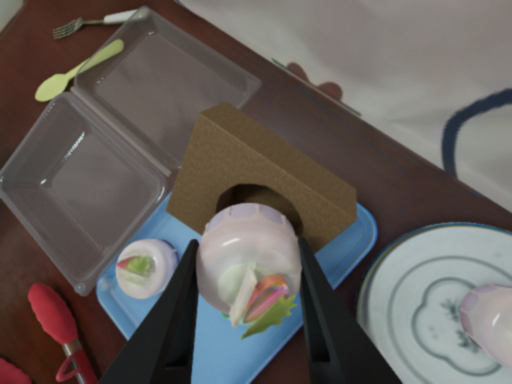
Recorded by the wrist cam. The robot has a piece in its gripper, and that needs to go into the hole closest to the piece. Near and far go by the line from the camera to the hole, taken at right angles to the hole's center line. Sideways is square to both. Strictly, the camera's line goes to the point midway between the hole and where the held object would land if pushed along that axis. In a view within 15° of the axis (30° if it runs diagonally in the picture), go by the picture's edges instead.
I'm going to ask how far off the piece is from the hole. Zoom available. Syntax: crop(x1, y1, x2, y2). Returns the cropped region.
crop(160, 120, 380, 340)
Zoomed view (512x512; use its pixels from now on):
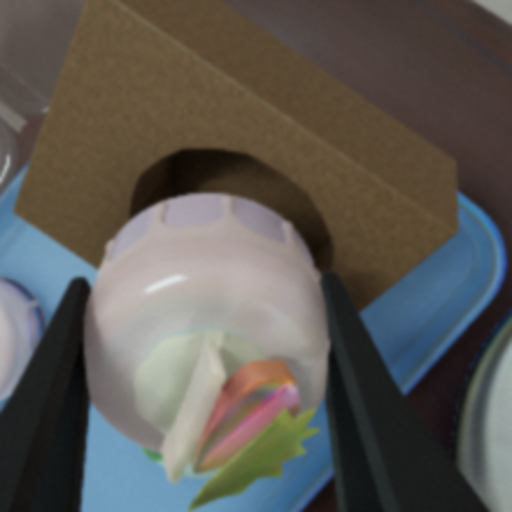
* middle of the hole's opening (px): (225, 242)
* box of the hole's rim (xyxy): [129, 148, 333, 321]
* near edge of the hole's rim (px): (267, 162)
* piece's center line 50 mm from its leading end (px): (206, 426)
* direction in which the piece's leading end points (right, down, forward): [-0.02, -0.40, 0.92]
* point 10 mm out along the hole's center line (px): (215, 262)
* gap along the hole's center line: 14 mm
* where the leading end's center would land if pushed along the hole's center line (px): (224, 259)
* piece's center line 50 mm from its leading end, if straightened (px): (131, 436)
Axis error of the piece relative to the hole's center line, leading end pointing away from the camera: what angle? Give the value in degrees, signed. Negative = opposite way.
16
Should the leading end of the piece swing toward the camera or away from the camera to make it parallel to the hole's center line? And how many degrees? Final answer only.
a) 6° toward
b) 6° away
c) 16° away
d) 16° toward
d
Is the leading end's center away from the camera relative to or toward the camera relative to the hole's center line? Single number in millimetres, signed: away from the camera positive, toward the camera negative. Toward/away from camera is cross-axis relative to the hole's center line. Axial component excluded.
7
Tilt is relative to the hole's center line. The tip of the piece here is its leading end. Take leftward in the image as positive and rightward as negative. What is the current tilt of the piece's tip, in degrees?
16°
